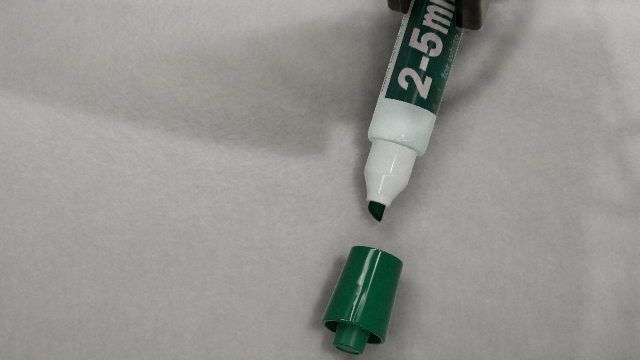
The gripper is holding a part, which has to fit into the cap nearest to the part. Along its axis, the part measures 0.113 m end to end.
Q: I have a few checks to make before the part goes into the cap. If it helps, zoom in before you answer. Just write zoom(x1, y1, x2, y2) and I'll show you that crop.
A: zoom(270, 110, 440, 280)
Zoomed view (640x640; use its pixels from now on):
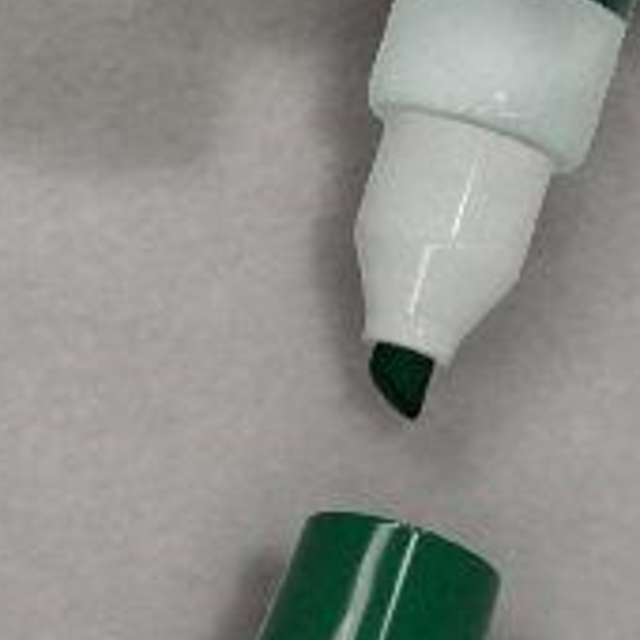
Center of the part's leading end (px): [399, 415]
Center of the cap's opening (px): [403, 550]
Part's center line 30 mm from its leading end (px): [514, 41]
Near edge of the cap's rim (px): [411, 528]
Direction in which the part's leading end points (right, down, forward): [-0.30, 0.94, -0.15]
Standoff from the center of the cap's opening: 11 mm
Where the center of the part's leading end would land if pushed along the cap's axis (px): [355, 552]
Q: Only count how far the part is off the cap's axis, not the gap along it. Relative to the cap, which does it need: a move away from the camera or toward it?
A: toward
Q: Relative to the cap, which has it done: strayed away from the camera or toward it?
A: away
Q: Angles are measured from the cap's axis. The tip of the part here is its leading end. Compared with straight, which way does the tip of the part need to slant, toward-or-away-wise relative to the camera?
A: Toward the camera
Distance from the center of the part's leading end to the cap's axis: 6 mm
